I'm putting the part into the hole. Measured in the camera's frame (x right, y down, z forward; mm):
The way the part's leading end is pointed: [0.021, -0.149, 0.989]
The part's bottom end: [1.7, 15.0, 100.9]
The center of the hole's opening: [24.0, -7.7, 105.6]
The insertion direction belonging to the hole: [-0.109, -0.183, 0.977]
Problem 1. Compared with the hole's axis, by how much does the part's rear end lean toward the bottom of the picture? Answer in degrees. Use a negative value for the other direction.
-2
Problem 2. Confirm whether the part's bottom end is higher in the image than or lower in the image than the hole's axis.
Lower
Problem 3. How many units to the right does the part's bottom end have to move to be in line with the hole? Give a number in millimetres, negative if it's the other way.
23.2
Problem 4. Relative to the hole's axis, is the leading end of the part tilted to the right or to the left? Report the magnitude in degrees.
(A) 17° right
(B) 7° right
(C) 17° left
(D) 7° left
B
